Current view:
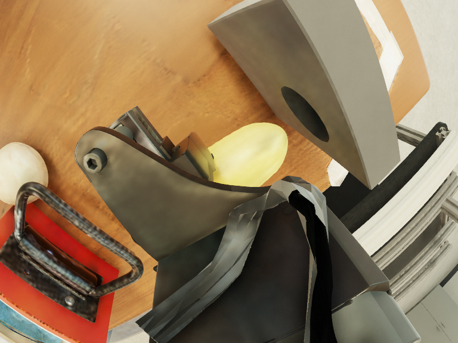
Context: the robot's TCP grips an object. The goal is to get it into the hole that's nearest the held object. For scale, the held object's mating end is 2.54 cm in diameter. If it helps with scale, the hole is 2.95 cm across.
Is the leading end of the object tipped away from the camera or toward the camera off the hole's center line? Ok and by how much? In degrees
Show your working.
If it were straight, the object would be seen about 81° from end-on
It's seen about 79° from end-on
Its back end leans 81 - 79 = 2° toward the camera, so its leading end points away from the camera
Answer: Away, 2 degrees
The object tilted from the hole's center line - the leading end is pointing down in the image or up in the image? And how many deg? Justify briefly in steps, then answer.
Leading end at (284, 131)
30 mm back along its center line: (234, 168)
If it were straight, that would be at (236, 171)
The difference has a component of 3.7 px up in the image
At about 2.08 px/mm, that's 3.7 / 2.08 = 1.8 mm
Its back end leans asin(1.8 / 30) = 3° that way, so its leading end points down in the image
Answer: Down, 3 degrees
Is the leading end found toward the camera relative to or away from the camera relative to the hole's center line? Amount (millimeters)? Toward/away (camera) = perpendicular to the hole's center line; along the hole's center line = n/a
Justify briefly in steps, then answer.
Leading end at (284, 131), hole at (304, 114)
Gap along the axis ≈ 9.1 mm
Pushed straight in, it lands at (298, 119)
Its miss has a component of 7.9 px away from the camera
Scale that way ≈ 0.53 px/mm
Offset = 7.9 / 0.53 = 14.9 mm
Answer: Away, 14.9 mm
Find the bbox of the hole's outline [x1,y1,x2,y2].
[281, 86, 329, 142]
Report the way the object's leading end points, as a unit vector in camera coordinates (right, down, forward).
[0.80, -0.59, -0.11]
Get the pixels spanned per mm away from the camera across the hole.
0.6
